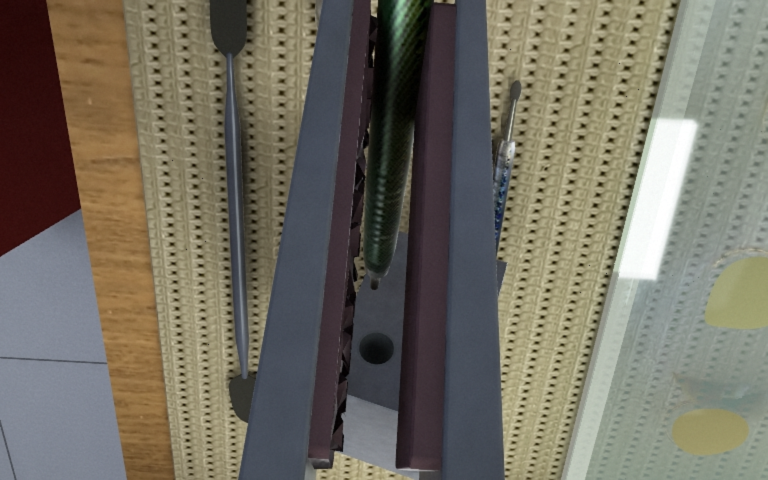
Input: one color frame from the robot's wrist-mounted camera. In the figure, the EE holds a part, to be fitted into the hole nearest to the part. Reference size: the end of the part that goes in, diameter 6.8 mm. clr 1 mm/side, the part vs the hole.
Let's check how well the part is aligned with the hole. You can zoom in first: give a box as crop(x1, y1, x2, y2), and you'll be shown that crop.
crop(270, 150, 520, 400)
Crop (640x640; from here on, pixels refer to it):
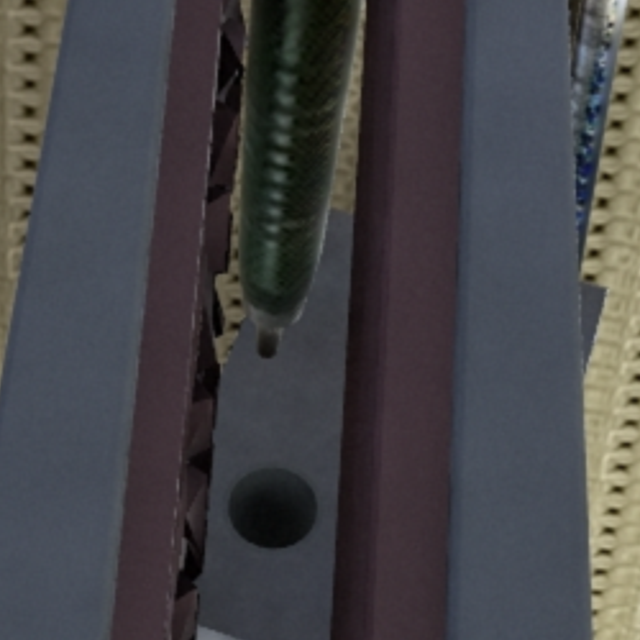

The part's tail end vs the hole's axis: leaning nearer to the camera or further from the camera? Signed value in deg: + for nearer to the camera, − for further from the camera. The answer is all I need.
+1

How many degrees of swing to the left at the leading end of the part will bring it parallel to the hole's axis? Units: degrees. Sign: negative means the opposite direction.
-1

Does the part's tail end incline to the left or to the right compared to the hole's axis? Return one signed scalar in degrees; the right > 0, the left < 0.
+1

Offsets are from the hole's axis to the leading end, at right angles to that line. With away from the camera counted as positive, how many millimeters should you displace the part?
-2 mm

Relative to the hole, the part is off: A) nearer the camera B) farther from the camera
B

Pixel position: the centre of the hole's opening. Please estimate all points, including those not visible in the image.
(272, 507)

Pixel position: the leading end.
(267, 352)

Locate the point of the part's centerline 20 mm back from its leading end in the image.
(280, 217)

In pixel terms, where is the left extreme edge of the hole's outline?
(228, 504)

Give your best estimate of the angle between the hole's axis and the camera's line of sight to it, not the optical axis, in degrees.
26

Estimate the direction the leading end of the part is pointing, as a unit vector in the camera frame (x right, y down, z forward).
[-0.06, 0.57, 0.82]

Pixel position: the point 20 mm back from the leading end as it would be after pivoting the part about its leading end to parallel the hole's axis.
(275, 213)

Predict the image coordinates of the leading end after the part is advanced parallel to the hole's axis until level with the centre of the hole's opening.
(258, 486)
